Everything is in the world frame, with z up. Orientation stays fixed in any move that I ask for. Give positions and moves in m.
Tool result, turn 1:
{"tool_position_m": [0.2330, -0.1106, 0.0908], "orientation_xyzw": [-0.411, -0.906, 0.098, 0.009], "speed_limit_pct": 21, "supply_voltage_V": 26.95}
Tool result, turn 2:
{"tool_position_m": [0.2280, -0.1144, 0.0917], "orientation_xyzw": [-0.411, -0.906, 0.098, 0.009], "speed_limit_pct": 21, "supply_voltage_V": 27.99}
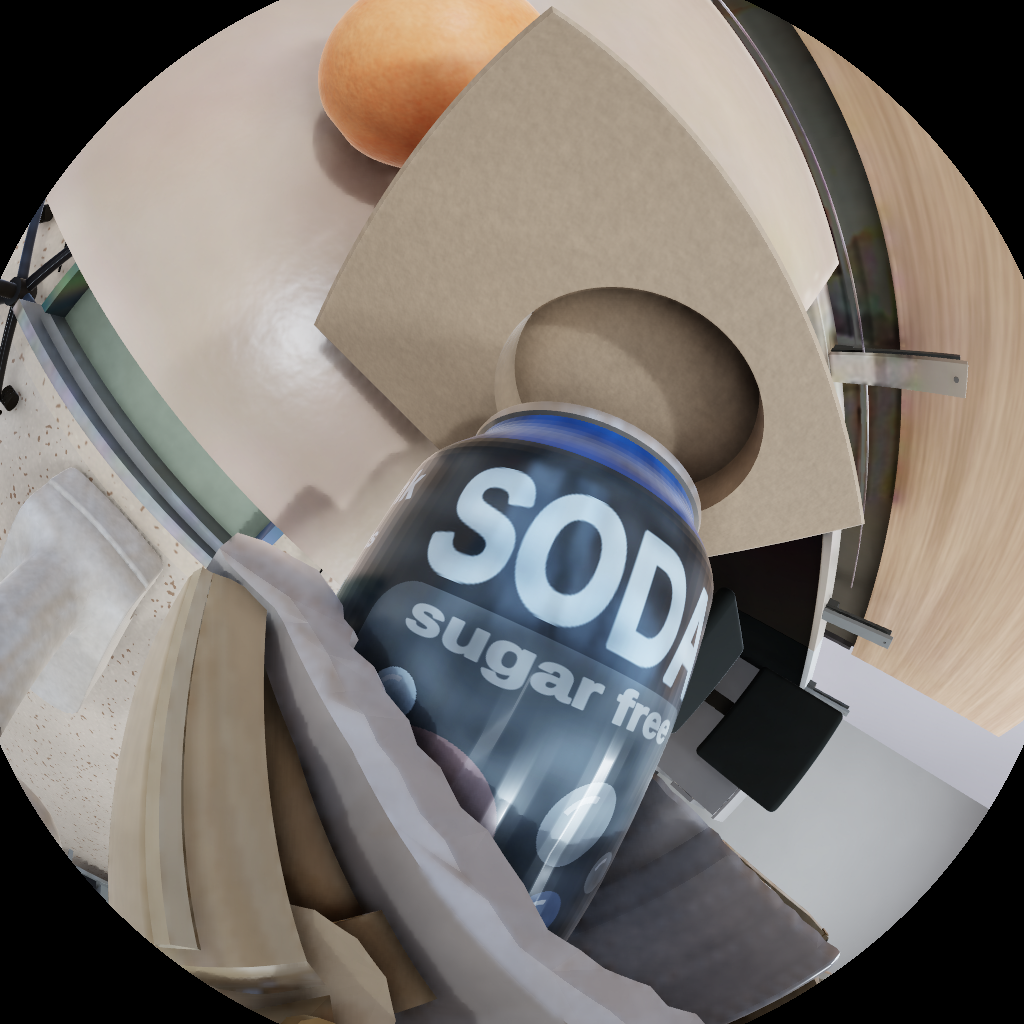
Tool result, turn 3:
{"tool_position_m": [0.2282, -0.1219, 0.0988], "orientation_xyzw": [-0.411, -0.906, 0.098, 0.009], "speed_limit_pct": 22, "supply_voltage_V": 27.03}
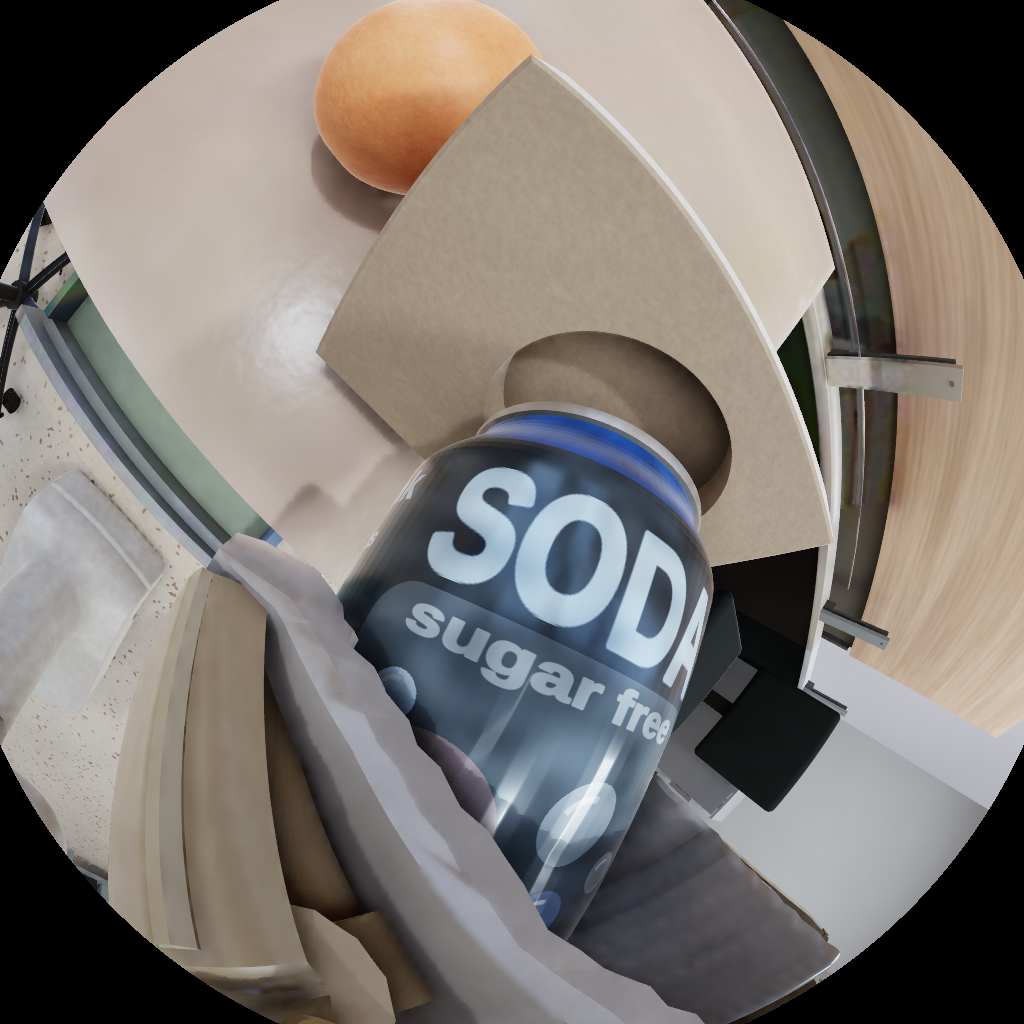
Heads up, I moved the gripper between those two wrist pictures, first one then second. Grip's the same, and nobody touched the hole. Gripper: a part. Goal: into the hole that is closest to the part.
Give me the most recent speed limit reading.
22%

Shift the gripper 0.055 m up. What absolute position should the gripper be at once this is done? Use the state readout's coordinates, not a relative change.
[0.2282, -0.1219, 0.1538]

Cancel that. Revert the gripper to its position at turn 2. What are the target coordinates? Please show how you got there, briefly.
Now at [0.2282, -0.1219, 0.0988]
Move by [-0.0002, 0.0075, -0.0071]
x: 0.2282 - 0.0002 = 0.2280
y: -0.1219 + 0.0075 = -0.1144
z: 0.0988 - 0.0071 = 0.0917
Answer: [0.2280, -0.1144, 0.0917]
